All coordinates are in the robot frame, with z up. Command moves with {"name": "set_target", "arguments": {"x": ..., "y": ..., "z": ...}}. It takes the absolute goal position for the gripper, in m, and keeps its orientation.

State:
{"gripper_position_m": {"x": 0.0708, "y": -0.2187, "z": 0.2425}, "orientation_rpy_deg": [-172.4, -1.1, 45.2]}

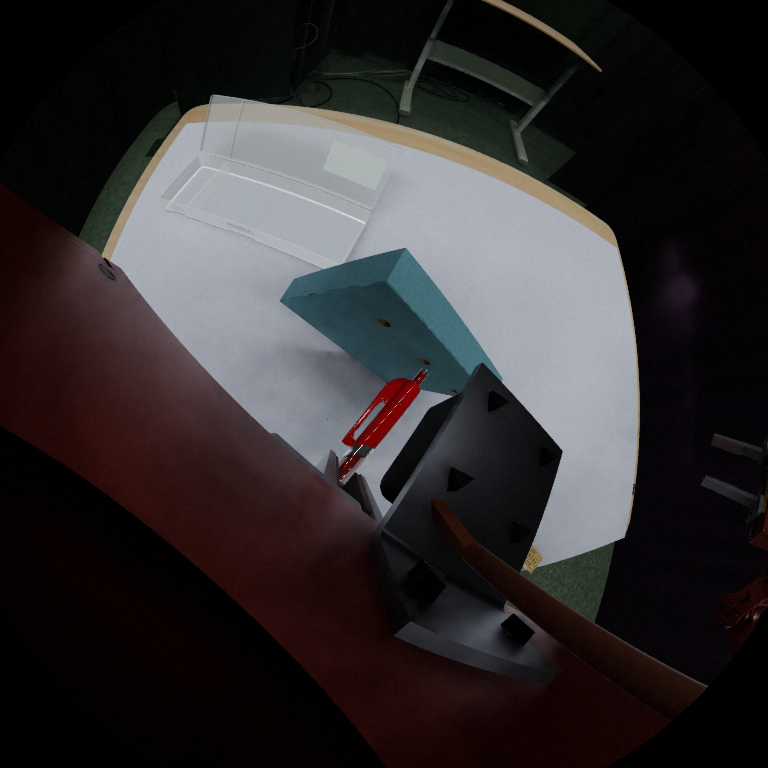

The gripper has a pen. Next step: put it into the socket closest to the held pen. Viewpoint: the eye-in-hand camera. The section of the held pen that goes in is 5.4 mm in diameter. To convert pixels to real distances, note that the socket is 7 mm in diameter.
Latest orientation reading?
[-172.4, -1.1, 45.2]

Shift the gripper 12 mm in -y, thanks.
{"name": "set_target", "arguments": {"x": 0.0708, "y": -0.2307, "z": 0.2425}}
